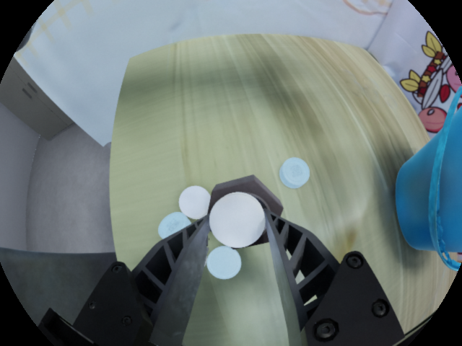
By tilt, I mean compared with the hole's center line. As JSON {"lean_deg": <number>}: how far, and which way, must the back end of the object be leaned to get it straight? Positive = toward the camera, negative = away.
{"lean_deg": -15}
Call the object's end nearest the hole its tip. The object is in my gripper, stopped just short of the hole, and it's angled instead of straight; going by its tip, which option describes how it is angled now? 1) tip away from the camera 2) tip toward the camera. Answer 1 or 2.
1
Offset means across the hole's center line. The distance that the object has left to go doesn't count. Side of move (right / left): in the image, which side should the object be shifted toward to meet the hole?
Right
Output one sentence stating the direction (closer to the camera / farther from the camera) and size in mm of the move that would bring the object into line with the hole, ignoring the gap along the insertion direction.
Move it 3.2 mm farther from the camera.
